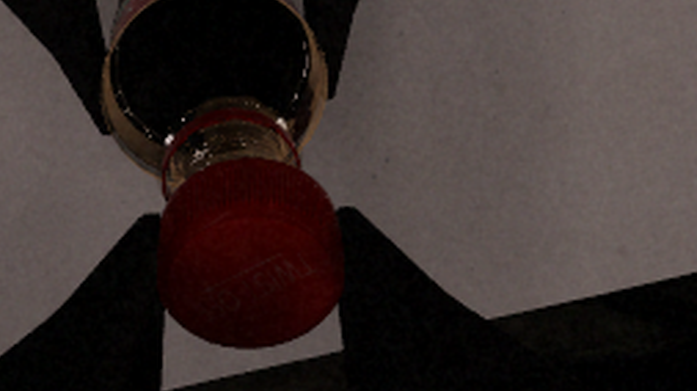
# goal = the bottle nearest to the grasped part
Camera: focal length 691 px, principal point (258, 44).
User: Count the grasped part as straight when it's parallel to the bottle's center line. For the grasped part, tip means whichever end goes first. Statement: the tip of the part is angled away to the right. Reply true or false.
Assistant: true

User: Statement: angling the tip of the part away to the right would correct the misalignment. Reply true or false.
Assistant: false

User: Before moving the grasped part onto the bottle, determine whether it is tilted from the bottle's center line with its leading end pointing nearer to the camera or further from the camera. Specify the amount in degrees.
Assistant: Nearer, 4°

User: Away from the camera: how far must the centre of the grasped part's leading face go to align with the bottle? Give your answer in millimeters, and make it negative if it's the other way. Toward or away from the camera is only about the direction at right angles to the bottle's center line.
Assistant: 8.7

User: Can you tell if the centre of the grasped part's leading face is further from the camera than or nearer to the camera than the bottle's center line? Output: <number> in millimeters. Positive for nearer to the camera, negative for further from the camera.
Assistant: 8.7
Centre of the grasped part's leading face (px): (249, 230)
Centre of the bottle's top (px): (238, 211)
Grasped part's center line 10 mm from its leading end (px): (251, 272)
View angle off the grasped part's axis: 39°
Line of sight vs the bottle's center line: 34°
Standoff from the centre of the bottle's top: 19.4 mm
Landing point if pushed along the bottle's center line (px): (237, 171)
